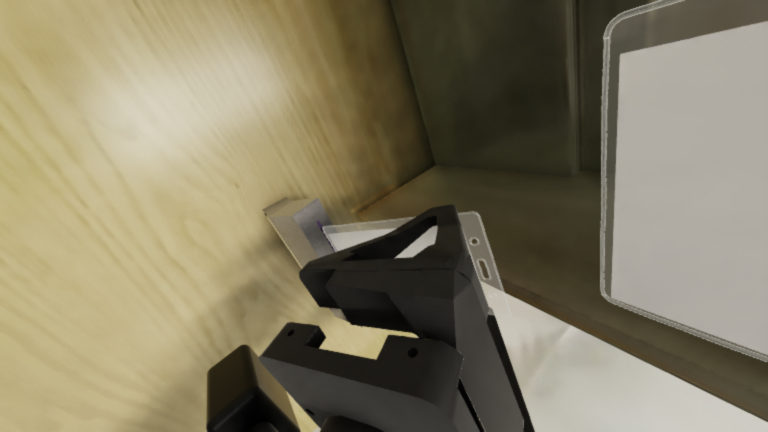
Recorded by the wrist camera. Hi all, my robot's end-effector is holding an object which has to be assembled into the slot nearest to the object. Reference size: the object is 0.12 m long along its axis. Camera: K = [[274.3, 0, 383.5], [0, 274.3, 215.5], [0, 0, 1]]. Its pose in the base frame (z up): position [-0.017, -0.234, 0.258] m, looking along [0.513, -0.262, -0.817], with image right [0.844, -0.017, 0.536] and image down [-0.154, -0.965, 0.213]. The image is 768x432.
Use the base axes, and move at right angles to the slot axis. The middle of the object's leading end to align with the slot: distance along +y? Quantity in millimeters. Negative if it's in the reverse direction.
-1.6

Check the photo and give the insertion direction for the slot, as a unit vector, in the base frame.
[-0.25, -0.19, -0.95]

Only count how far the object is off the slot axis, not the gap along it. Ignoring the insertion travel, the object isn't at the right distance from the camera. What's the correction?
Move it farther from the camera.

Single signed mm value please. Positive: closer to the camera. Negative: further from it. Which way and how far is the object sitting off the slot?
3.5

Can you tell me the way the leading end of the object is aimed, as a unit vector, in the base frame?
[-0.35, -0.24, -0.91]

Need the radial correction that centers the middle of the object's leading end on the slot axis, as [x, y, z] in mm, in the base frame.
[3.1, -1.6, -0.5]

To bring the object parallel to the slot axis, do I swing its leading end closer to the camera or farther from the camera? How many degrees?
4 deg farther

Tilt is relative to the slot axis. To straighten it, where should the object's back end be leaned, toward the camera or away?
It should be leaned toward the camera.

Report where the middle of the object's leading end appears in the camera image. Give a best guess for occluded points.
[343, 265]

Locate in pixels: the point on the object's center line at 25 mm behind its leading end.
[366, 265]

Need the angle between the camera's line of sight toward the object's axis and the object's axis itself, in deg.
43

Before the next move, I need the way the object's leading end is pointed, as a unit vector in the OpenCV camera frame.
[-0.78, 0.09, 0.62]

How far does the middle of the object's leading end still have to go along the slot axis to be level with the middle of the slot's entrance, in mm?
3.8 mm

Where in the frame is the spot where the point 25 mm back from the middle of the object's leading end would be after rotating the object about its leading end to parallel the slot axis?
[364, 268]

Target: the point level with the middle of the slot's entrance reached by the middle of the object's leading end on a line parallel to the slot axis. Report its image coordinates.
[340, 264]
